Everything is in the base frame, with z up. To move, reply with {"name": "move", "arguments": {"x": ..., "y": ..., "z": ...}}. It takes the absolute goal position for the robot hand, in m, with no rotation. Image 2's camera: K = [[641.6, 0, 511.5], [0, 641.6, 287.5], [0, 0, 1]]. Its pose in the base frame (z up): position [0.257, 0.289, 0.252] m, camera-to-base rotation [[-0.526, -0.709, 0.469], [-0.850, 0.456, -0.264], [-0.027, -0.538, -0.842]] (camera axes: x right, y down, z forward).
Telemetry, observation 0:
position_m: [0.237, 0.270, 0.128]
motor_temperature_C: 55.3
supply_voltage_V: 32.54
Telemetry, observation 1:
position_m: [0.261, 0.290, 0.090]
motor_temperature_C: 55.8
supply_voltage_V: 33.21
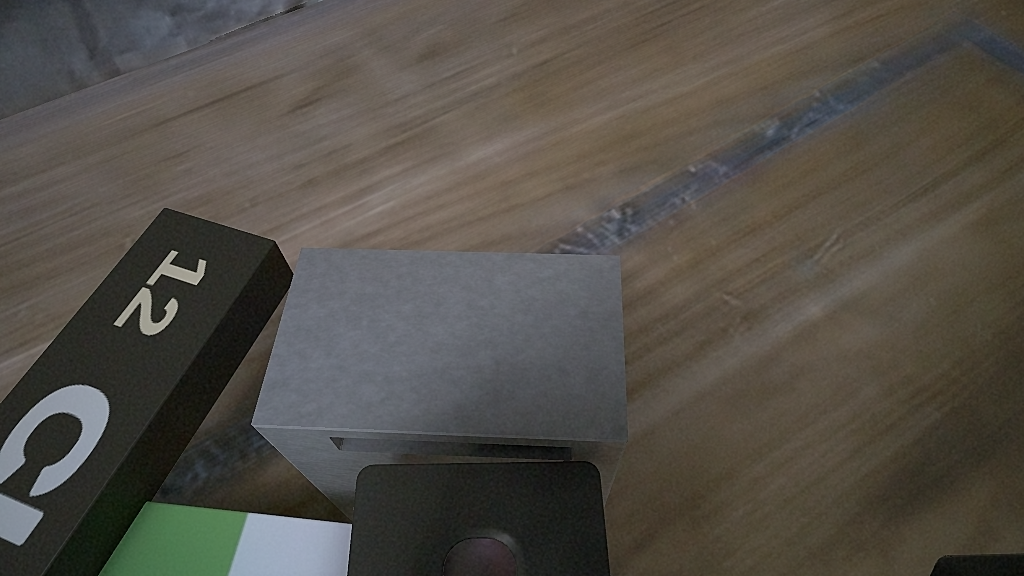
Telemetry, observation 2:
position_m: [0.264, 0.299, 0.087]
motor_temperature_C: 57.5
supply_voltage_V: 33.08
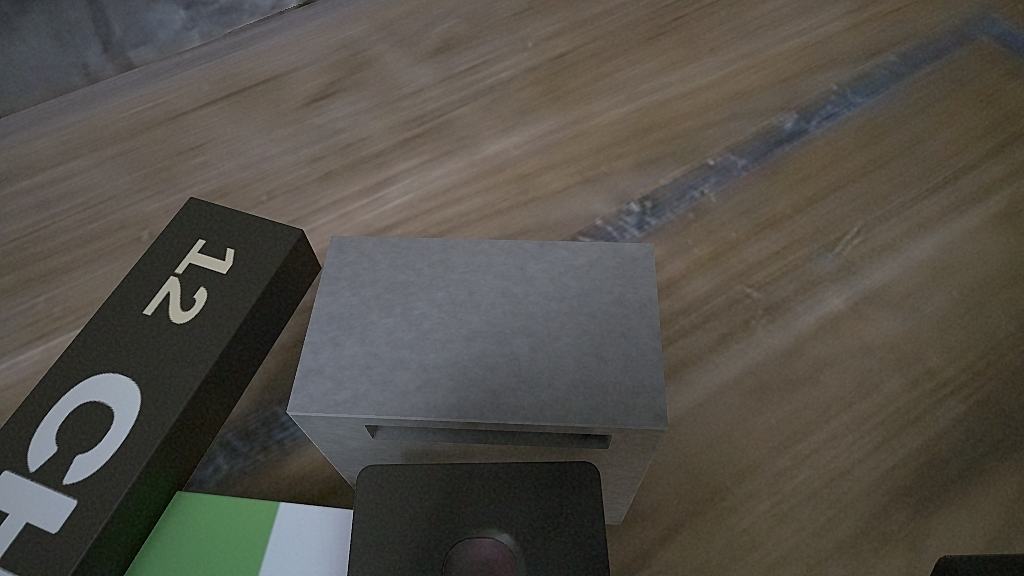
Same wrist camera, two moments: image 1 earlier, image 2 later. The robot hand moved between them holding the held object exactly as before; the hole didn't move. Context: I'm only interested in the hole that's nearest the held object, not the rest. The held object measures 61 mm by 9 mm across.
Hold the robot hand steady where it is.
{"name": "move", "arguments": {"x": 0.264, "y": 0.299, "z": 0.087}}
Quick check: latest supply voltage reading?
33.08 V
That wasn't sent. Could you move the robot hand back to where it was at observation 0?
{"name": "move", "arguments": {"x": 0.237, "y": 0.270, "z": 0.128}}
